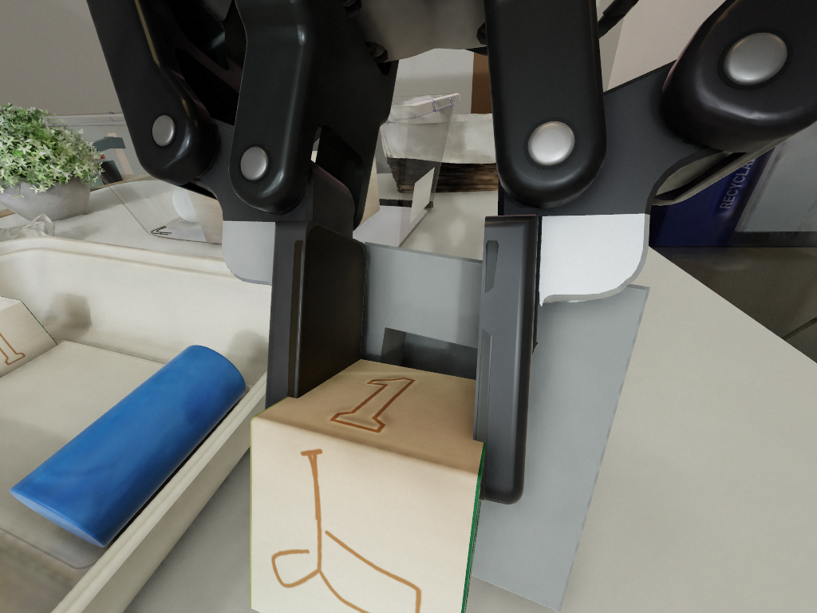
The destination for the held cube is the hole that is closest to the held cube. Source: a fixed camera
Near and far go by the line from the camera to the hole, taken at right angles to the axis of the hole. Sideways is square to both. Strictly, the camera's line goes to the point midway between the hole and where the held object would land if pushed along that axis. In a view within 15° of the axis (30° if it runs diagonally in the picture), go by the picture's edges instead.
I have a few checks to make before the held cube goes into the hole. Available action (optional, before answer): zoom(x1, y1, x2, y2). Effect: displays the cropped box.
zoom(260, 230, 610, 580)
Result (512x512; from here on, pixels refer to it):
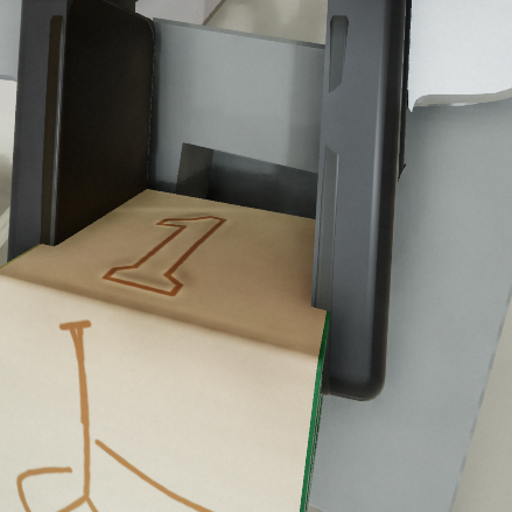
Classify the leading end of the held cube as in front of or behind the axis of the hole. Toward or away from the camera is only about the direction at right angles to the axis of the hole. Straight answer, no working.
behind
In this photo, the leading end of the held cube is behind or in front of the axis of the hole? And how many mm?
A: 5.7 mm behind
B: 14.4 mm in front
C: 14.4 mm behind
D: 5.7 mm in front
A
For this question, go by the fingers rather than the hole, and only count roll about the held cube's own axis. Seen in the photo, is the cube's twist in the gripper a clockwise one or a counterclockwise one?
It's a clockwise twist.
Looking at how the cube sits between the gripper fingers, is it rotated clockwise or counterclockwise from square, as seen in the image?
Clockwise
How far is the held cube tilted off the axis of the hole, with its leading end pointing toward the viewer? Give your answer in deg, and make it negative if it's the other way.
+1
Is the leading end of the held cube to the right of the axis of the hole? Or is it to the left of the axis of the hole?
left
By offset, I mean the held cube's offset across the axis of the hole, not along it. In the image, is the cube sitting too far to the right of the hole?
No
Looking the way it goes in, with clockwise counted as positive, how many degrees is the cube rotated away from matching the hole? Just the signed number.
-4
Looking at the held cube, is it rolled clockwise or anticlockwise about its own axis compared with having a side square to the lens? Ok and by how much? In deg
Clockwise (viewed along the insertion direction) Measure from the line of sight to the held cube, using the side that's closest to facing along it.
anticlockwise, 23°
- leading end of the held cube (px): (225, 303)
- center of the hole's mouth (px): (263, 264)
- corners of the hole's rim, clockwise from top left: (182, 142), (392, 190), (347, 391), (155, 325)
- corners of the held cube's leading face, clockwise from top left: (136, 185), (345, 223), (319, 427), (126, 369)
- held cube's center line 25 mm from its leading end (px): (150, 433)
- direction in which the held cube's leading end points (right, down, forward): [0.30, -0.13, 0.95]
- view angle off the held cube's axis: 33°
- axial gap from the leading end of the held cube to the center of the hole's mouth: 5.3 mm
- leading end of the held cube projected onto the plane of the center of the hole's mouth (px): (235, 286)
